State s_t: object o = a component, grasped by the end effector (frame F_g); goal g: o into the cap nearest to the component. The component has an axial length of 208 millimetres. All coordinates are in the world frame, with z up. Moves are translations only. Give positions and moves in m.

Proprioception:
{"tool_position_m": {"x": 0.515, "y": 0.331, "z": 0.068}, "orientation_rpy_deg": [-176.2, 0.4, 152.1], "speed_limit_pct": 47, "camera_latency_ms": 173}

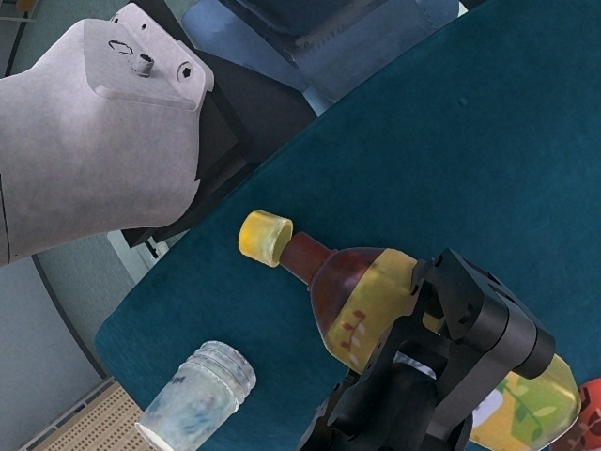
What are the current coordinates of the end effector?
{"x": 0.515, "y": 0.331, "z": 0.068}
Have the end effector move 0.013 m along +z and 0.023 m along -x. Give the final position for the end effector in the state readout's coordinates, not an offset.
{"x": 0.492, "y": 0.331, "z": 0.081}
